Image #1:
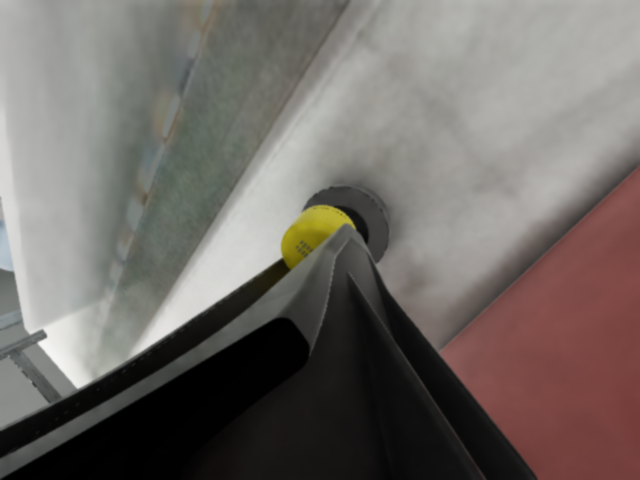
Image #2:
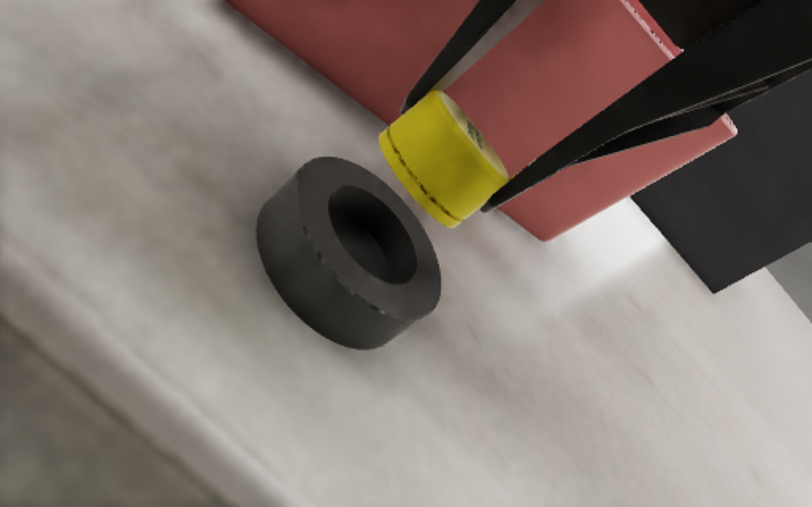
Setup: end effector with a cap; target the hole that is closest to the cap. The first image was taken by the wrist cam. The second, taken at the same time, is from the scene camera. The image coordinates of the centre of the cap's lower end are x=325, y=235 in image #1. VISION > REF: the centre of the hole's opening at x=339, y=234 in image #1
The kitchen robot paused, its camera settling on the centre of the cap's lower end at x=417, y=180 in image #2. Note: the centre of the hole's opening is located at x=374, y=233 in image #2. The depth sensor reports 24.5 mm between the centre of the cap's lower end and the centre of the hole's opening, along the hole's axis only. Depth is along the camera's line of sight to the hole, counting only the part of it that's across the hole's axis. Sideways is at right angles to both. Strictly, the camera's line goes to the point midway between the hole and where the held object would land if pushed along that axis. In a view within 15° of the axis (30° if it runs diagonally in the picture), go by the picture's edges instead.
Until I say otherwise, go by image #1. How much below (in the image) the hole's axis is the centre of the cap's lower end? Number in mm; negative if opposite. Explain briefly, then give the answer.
Leading end at x=325, y=235, hole at x=339, y=234
Gap along the axis ≈ 24.5 mm
Pushed straight in, it lands at x=339, y=222
Its miss has a component of 11.1 px up in the image
Scale that way ≈ 1.57 px/mm
Offset = 11.1 / 1.57 = 7.1 mm
Final answer: -7.1

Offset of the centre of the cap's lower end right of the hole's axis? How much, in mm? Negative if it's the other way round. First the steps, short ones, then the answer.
Leading end at x=325, y=235, hole at x=339, y=234
Gap along the axis ≈ 24.5 mm
Pushed straight in, it lands at x=339, y=222
Its miss has a component of 0.9 px left
Scale that way ≈ 1.59 px/mm
Offset = 0.9 / 1.59 = 0.6 mm
Final answer: -0.6

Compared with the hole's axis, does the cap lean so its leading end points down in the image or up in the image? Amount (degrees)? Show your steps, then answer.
Leading end at x=325, y=235
10 mm back along its center line: x=319, y=245
If it were straight, that would be at x=317, y=241
The difference has a component of 3.5 px down in the image
At about 2.04 px/mm, that's 3.5 / 2.04 = 1.7 mm
Its rear end leans asin(1.7 / 10) = 10° that way, so its leading end points up in the image
Final answer: up, 10°

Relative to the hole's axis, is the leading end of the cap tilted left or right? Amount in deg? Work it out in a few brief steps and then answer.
Leading end at x=325, y=235
10 mm back along its center line: x=319, y=245
If it were straight, that would be at x=317, y=241
The difference has a component of 2.2 px right
At about 2.05 px/mm, that's 2.2 / 2.05 = 1.1 mm
Its rear end leans asin(1.1 / 10) = 6° that way, so its leading end points left
Final answer: left, 6°
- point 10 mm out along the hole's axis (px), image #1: x=334, y=239
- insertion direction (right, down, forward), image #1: [0.37, -0.33, 0.87]
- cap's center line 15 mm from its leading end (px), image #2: x=461, y=145
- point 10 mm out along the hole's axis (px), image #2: x=397, y=214
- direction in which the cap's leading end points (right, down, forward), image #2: [-0.75, 0.58, 0.31]
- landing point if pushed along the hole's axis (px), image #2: x=358, y=230

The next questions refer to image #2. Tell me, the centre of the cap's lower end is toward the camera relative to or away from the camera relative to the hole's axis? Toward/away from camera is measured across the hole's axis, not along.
toward

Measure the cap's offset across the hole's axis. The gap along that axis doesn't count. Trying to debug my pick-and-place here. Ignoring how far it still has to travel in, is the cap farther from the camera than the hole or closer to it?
Closer

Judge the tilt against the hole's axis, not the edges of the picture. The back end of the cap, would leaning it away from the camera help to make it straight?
No

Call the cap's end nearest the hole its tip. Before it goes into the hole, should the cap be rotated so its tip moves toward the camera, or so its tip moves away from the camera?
It should be rotated so its tip moves away from the camera.

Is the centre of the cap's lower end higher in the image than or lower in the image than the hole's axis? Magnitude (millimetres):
higher, 3.7 mm

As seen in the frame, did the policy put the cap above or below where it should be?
Above
